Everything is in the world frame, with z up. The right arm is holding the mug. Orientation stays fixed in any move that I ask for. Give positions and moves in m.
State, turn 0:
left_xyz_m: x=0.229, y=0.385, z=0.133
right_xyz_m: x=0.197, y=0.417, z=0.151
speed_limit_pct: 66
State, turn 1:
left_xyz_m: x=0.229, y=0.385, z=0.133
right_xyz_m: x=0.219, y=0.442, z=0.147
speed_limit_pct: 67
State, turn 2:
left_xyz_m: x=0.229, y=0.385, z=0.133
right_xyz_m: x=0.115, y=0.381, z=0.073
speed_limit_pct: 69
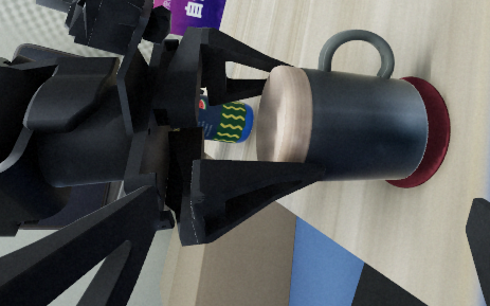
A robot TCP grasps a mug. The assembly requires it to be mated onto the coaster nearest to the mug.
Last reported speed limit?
69%
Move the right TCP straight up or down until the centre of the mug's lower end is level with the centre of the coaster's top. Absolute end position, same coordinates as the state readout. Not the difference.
x=0.115, y=0.381, z=0.058
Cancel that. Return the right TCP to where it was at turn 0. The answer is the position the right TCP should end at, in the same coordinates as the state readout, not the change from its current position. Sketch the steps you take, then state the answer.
Now at x=0.115, y=0.381, z=0.073
Move by x=0.082, y=0.036, z=0.078
x: 0.115 + 0.082 = 0.197
y: 0.381 + 0.036 = 0.417
z: 0.073 + 0.078 = 0.151
=> x=0.197, y=0.417, z=0.151
